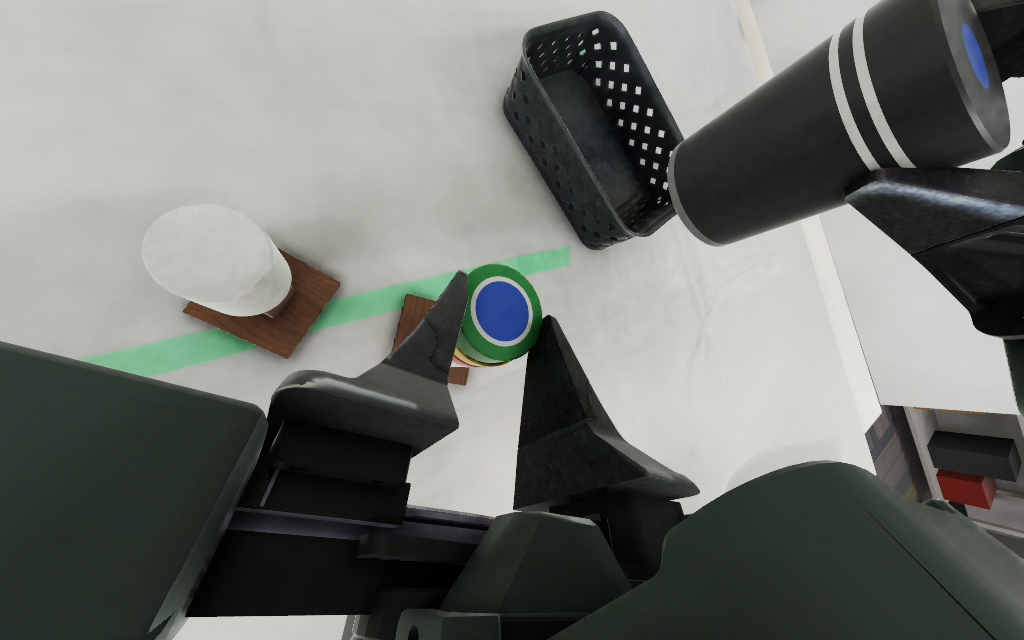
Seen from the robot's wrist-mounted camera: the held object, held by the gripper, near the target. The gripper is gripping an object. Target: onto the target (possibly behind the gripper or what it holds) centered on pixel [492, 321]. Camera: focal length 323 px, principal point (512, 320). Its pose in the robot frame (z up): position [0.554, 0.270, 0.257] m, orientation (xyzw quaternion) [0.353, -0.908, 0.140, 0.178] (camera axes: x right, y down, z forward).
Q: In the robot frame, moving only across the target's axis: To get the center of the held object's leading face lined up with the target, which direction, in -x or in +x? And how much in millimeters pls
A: 3 mm -x

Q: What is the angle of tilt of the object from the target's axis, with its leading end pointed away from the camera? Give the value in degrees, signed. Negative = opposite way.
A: -7

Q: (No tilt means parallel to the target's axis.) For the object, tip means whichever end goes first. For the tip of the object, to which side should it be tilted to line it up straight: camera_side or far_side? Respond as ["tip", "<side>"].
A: ["tip", "far_side"]

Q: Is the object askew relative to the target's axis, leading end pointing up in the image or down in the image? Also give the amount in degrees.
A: 1° down

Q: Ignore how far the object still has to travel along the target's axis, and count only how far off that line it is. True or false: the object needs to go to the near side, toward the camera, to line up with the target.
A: False

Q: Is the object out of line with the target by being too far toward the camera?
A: Yes

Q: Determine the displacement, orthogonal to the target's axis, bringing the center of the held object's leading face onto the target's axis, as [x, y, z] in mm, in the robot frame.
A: [-3.2, -0.8, 0.0]

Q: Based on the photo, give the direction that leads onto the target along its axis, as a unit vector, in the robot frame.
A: [0.00, 0.00, -1.00]

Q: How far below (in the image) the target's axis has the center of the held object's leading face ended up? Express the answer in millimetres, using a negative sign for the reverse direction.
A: -2

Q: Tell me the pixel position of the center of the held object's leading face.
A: (488, 316)

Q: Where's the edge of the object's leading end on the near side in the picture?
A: (447, 331)

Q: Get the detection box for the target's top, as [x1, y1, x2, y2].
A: [448, 277, 532, 366]

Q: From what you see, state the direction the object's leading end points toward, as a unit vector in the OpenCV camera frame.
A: [-0.52, 0.18, 0.84]

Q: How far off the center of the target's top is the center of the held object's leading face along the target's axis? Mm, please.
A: 3 mm

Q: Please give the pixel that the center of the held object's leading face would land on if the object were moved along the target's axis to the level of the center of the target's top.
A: (486, 317)
